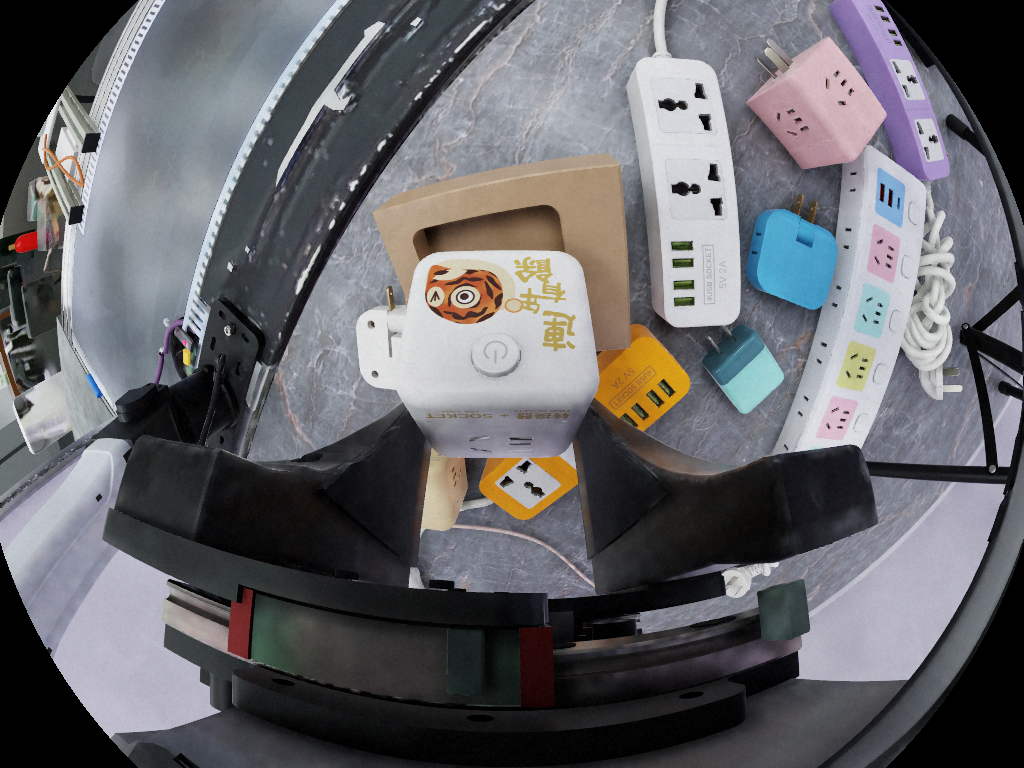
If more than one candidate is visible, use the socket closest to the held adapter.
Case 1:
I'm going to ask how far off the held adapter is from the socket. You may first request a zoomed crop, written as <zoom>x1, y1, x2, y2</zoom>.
<zoom>280, 70, 670, 460</zoom>
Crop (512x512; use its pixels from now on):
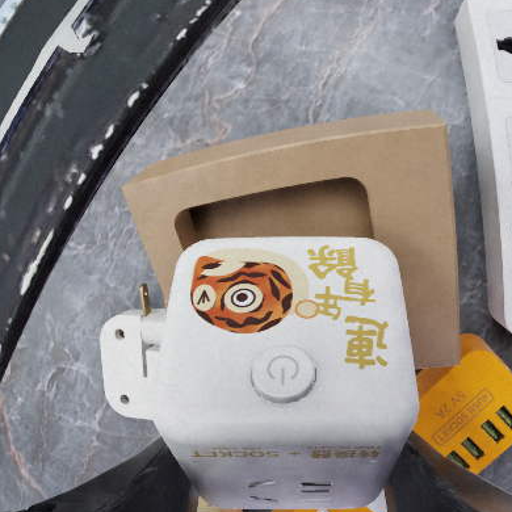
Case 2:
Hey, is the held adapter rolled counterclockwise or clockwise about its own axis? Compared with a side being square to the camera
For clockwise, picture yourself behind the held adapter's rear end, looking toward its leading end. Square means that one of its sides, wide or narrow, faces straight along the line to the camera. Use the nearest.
counterclockwise
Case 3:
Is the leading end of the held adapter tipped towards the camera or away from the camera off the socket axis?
towards
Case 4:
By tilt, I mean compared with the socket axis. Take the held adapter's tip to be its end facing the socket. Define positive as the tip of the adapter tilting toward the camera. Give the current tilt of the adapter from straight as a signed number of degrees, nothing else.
18
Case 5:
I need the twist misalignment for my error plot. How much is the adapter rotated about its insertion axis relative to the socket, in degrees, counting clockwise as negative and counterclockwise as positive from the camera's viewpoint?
-13°
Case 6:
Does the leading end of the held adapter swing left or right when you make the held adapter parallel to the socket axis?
right
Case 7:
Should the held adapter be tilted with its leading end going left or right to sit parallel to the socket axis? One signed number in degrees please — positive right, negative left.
9
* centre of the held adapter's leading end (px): (288, 299)
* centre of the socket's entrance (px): (285, 279)
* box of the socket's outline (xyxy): [169, 174, 389, 363]
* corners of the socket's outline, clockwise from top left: (169, 212), (364, 174), (389, 343), (225, 363)
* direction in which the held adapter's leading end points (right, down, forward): [-0.01, -0.89, 0.45]
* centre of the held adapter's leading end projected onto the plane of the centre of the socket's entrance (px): (293, 276)
